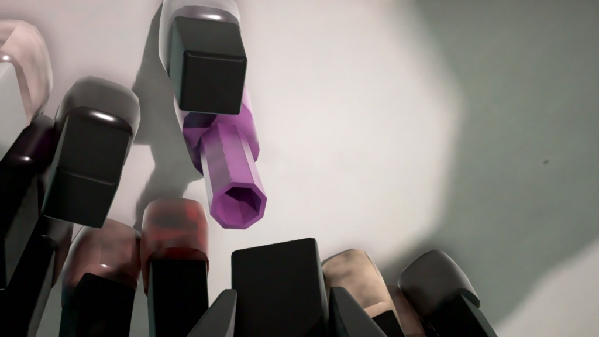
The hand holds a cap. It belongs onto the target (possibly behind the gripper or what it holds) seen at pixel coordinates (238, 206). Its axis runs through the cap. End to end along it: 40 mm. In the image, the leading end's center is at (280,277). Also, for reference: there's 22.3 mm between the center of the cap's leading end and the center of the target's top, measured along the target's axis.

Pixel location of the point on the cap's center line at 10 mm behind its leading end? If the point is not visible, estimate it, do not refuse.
(282,307)

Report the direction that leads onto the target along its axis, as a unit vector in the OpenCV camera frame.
[-0.23, -0.47, 0.86]

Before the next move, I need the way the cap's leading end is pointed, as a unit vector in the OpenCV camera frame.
[-0.07, -0.46, 0.89]

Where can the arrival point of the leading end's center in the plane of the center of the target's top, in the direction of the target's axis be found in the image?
(263,224)

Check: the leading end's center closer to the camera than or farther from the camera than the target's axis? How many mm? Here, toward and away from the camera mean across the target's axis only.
7.7 mm farther

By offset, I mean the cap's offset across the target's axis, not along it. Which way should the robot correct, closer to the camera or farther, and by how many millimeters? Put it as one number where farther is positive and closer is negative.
-7.7 mm

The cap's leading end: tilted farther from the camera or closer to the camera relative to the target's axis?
farther

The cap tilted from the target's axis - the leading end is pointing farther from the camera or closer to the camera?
farther

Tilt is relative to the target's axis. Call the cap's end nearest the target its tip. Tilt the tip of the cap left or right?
Left
